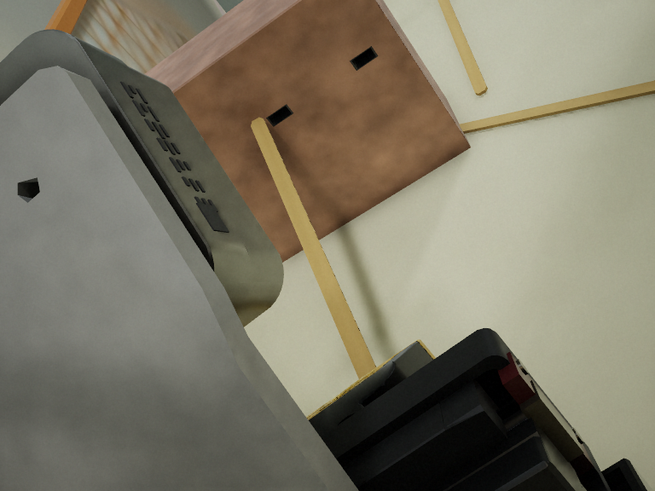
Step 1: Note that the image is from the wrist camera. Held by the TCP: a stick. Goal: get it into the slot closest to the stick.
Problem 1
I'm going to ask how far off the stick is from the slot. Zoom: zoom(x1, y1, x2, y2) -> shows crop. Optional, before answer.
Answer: zoom(190, 70, 300, 180)
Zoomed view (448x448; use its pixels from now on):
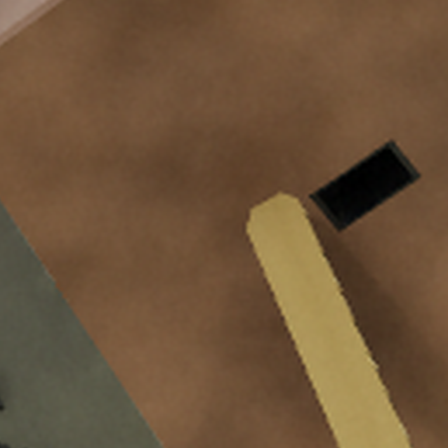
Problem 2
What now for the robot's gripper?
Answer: Tilt the stick's rear end 14° left and 10° toward the camera, pivoting on its leading end. Roll it 9° counterclockwise, as seen from its rear end. Shift the stick 0.0089 m right. Then slide it straight in.
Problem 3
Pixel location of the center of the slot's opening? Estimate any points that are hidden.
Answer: (365, 186)
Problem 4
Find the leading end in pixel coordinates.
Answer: (269, 205)
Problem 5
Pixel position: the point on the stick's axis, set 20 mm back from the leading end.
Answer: (326, 334)
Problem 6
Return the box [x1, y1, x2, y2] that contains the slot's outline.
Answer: [316, 145, 414, 226]
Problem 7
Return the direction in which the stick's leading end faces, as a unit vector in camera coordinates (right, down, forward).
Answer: [-0.31, -0.68, 0.66]
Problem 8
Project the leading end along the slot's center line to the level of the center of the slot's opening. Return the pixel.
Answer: (269, 194)
